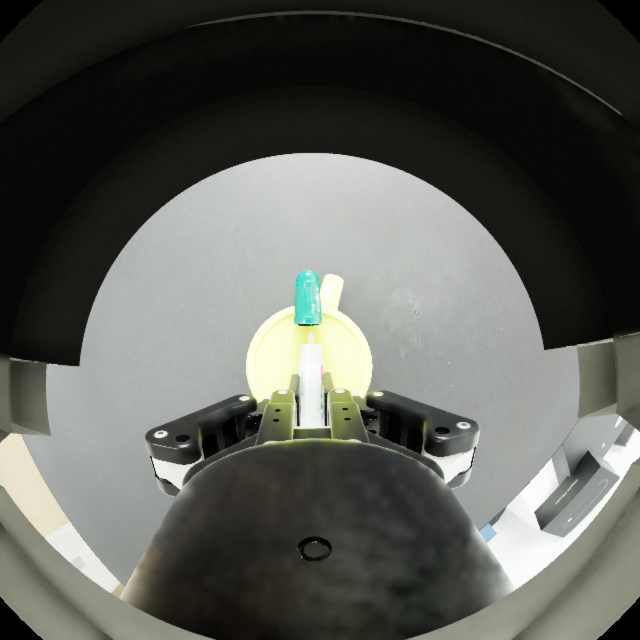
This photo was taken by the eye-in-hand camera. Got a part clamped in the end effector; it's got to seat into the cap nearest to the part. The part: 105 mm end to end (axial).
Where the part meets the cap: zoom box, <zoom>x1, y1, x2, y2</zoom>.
<zoom>270, 300, 390, 420</zoom>
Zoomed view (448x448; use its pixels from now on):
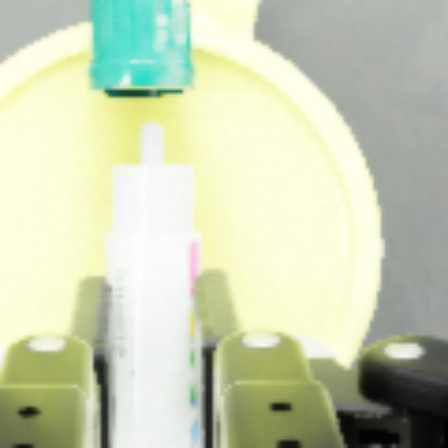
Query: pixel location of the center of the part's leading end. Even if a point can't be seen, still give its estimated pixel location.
[152, 122]
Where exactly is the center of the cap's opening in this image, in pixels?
[141, 92]
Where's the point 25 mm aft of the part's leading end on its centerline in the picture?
[154, 269]
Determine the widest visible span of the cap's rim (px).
88
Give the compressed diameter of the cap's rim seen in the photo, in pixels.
9
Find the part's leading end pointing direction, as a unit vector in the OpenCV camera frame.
[-0.02, -0.99, 0.11]
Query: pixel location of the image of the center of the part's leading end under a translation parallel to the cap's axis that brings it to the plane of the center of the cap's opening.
[151, 93]
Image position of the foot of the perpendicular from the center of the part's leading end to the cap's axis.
[142, 121]
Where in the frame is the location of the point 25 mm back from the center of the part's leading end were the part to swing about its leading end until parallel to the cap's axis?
[155, 269]
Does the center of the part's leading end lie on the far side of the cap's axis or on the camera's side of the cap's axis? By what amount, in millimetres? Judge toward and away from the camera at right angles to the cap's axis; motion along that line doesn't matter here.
Can't tell exactly from this view: probably between 6.0 mm to the camera's side and 21.0 mm to the far side. I'd look again from closer, or from another side.
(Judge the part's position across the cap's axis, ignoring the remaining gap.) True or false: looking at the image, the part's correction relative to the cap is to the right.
False
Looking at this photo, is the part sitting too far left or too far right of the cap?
It's sitting too far right.
